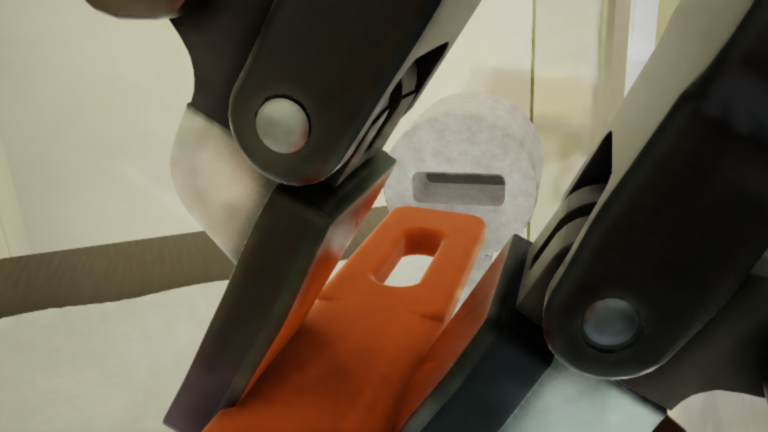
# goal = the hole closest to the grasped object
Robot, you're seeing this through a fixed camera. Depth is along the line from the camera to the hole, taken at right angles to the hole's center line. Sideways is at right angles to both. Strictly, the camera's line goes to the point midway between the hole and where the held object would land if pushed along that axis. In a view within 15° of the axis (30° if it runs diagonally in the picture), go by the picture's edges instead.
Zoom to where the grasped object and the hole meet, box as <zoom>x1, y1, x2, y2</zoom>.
<zoom>380, 90, 720, 430</zoom>
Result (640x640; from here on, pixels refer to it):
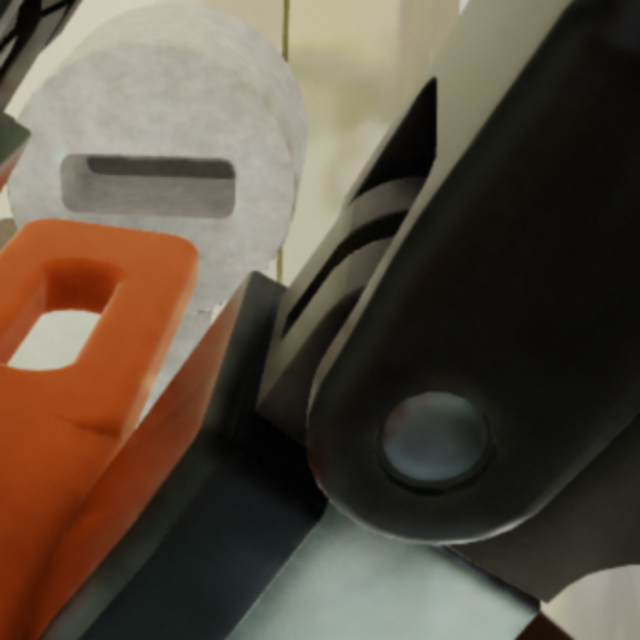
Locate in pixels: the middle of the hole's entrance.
(146, 186)
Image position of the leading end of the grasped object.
(113, 247)
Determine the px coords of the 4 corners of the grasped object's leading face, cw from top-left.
(36, 211), (196, 233), (191, 283), (33, 260)
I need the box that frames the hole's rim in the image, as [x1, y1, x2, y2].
[59, 153, 235, 219]
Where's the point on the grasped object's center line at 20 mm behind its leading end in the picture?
(74, 310)
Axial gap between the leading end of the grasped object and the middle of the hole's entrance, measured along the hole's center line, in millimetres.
21.1 mm
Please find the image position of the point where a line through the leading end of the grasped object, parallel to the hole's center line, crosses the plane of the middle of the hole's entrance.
(144, 187)
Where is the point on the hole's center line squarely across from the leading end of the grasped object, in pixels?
(115, 245)
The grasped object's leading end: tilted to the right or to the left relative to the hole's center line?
Right
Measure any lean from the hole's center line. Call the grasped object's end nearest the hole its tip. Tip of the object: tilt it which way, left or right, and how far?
1.5° to the left
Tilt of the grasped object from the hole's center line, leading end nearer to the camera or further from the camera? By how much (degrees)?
2.5° further
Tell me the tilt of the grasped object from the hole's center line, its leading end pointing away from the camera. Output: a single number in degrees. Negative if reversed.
2.5
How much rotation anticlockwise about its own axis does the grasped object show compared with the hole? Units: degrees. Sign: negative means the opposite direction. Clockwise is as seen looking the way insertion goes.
-5.3
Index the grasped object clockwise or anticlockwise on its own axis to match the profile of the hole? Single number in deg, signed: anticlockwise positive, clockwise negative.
5.3
